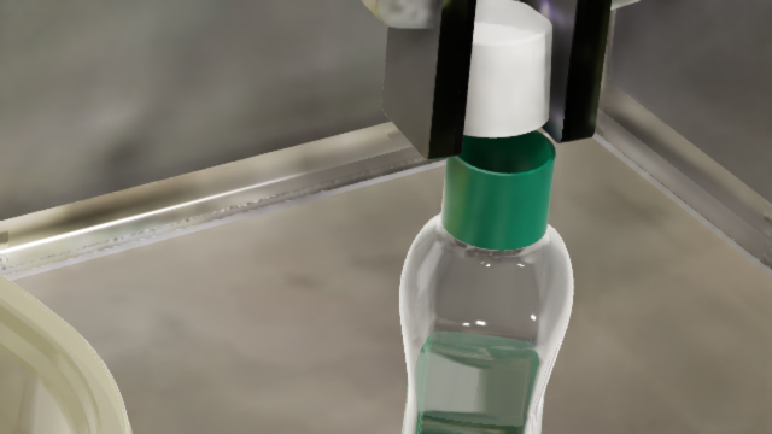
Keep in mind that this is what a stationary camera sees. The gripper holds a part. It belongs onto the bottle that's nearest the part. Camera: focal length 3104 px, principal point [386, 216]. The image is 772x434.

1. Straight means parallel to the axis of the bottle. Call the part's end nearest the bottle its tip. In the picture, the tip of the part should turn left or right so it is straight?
left
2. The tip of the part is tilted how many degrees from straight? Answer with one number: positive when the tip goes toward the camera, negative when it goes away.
+6°
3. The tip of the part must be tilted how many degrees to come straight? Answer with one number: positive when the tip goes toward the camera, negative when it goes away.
-6°
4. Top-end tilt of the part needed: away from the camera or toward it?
The top end needs tilting 6° toward the camera.
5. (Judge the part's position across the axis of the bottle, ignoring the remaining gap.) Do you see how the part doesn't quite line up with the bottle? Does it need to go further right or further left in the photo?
It needs to go further right.
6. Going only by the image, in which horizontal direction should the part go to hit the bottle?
Rightward
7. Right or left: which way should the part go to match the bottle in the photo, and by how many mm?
Right, 3 mm
